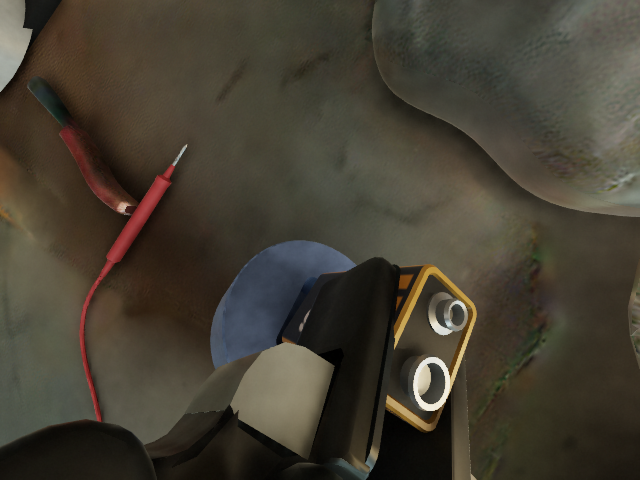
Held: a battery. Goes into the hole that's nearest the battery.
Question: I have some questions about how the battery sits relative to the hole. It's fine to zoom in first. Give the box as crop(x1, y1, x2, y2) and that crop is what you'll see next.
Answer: crop(230, 180, 520, 470)
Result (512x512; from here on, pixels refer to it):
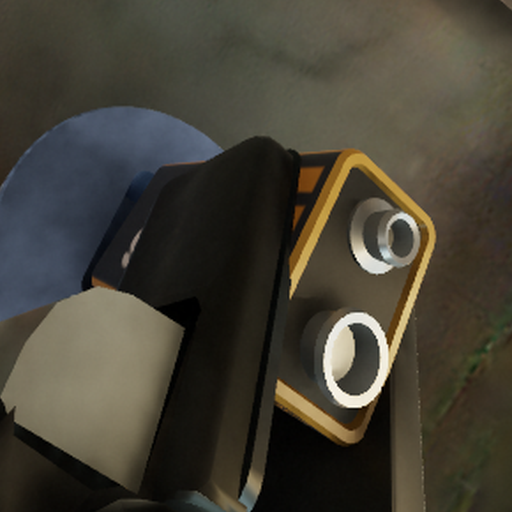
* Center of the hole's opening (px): (150, 248)
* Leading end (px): (160, 243)
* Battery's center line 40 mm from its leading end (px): (320, 281)
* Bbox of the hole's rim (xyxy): [74, 164, 212, 345]
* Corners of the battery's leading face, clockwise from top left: (163, 157), (226, 209), (156, 333), (83, 282)
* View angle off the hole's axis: 27°
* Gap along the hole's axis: 5 mm
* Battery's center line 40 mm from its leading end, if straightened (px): (313, 180)
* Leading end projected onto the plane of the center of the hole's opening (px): (148, 248)
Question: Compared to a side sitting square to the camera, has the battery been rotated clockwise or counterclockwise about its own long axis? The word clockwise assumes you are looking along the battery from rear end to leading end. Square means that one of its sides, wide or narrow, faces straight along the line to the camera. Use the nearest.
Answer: Clockwise
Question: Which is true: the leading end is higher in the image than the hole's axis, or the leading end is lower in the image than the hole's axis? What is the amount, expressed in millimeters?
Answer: 0 mm
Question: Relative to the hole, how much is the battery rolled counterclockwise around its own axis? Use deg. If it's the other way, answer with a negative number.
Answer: -3
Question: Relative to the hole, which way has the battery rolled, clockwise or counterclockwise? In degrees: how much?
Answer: Clockwise, 3°
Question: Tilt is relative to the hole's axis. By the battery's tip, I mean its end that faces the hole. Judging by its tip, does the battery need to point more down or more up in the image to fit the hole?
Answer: down
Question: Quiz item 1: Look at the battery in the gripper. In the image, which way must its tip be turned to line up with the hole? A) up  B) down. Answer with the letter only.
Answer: B
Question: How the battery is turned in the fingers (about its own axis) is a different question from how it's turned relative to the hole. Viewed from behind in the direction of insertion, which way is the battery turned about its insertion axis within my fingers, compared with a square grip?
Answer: Anticlockwise
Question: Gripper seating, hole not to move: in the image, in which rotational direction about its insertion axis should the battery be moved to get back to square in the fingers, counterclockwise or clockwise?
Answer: Clockwise
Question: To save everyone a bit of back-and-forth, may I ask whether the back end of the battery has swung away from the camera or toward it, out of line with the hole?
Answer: Toward
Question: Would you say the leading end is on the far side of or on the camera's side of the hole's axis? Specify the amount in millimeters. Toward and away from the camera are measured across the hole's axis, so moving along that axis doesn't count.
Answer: 0 mm
